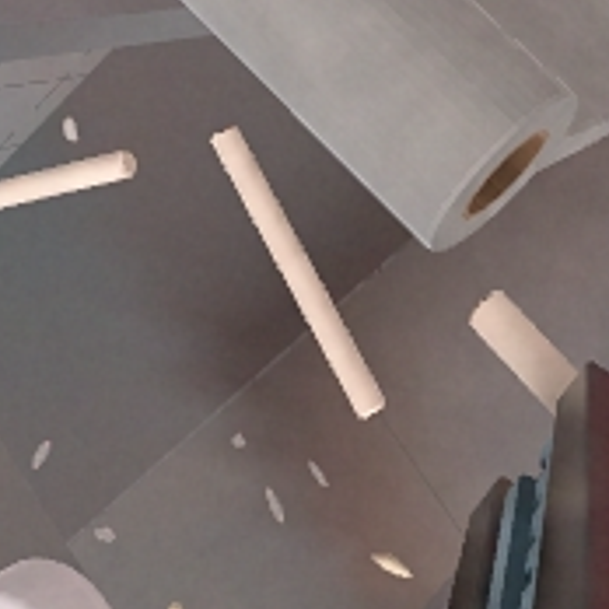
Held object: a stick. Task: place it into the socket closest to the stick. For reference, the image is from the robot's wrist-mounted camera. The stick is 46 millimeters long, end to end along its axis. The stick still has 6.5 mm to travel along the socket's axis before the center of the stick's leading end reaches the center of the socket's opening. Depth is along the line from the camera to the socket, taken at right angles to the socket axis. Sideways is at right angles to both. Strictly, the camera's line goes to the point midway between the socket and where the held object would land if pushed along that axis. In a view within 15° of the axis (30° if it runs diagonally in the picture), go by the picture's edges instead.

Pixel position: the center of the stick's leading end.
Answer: [483, 304]
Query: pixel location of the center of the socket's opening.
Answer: [506, 174]
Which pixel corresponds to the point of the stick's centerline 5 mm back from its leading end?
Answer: [519, 343]
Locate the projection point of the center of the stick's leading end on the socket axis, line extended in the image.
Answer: [556, 222]
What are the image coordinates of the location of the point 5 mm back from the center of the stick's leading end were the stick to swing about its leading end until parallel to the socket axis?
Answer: [521, 343]
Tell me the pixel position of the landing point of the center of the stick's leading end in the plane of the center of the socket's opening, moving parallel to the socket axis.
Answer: [434, 255]
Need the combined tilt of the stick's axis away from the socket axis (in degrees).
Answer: 8
